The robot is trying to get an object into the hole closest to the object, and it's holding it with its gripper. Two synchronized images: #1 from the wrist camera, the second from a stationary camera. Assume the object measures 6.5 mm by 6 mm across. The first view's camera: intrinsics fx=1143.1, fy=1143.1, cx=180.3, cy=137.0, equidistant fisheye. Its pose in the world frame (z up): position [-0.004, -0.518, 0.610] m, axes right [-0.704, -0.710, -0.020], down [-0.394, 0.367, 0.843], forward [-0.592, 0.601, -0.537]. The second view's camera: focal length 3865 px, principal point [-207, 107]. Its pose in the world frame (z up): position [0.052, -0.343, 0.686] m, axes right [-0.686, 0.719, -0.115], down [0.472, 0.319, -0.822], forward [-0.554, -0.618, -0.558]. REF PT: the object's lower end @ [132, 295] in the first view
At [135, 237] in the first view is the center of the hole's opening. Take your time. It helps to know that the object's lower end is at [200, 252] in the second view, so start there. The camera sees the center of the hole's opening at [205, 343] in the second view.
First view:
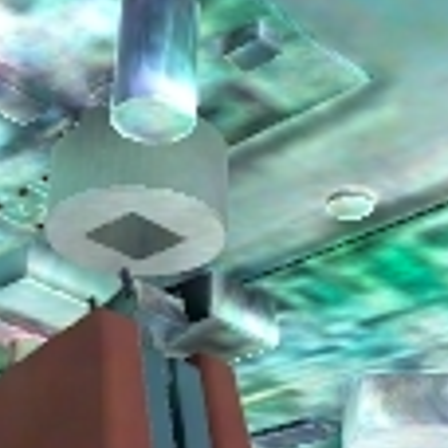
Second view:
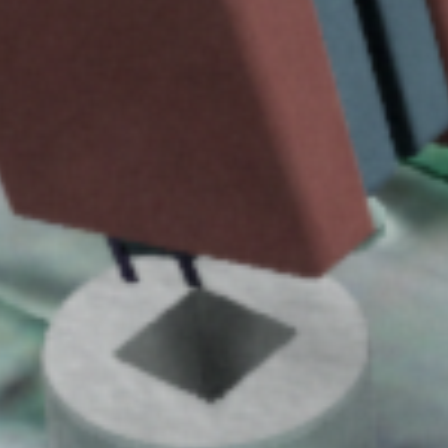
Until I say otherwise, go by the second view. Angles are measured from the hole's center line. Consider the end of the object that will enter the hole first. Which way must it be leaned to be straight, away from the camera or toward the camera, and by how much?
Away from the camera, 12°

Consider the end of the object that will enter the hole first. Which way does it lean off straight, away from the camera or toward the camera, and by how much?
Toward the camera, 12°

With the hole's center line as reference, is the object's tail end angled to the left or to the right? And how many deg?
left, 16°

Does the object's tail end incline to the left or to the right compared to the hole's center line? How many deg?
left, 16°
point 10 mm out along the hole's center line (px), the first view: [131, 336]
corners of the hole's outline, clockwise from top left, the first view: [81, 235], [132, 211], [189, 239], [139, 261]
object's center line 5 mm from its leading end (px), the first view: [142, 337]
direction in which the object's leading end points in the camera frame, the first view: [-0.20, -0.65, 0.73]
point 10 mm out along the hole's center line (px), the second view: [194, 187]
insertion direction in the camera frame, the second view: [0.12, 0.82, 0.56]
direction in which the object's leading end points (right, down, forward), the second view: [0.38, 0.87, 0.33]
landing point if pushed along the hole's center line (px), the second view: [207, 343]
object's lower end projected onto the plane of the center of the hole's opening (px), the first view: [135, 238]

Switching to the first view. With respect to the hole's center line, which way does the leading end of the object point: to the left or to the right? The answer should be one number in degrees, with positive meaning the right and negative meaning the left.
-12

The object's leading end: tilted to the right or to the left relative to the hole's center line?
left
